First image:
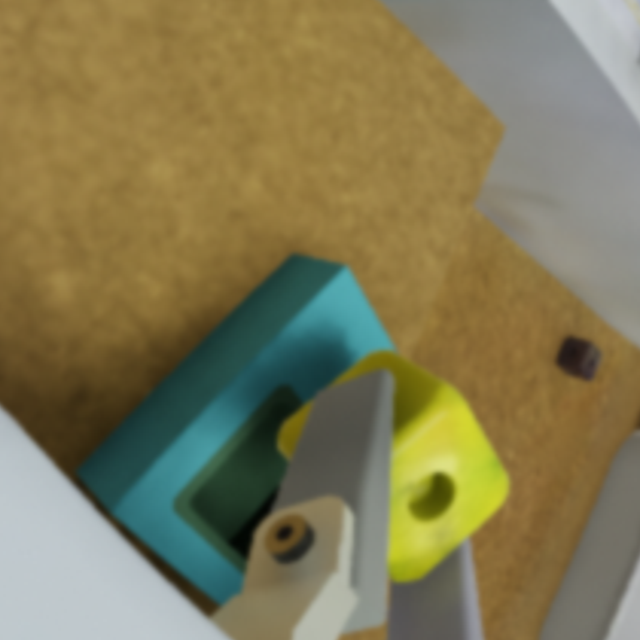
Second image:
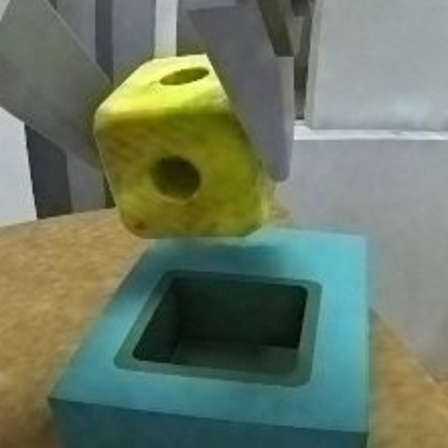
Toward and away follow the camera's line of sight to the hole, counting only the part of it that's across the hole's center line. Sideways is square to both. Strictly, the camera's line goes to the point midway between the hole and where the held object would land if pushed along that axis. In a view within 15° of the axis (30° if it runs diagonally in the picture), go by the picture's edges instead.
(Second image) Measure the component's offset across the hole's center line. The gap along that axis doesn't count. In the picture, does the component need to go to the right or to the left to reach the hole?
It needs to go to the right.

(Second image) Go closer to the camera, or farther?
Closer.

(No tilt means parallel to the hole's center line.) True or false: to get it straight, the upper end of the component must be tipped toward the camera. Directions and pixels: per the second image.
False

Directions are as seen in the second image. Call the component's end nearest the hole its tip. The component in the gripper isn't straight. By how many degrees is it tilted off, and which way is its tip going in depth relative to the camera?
10°, tip away from the camera

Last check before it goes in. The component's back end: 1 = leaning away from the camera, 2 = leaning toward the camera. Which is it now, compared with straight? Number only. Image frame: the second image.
2

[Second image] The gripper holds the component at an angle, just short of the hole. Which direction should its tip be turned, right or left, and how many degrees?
Left, 9 degrees

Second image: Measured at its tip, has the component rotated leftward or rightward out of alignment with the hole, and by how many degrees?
Rightward, 9°

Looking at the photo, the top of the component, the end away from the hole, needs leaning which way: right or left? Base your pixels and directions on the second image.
right
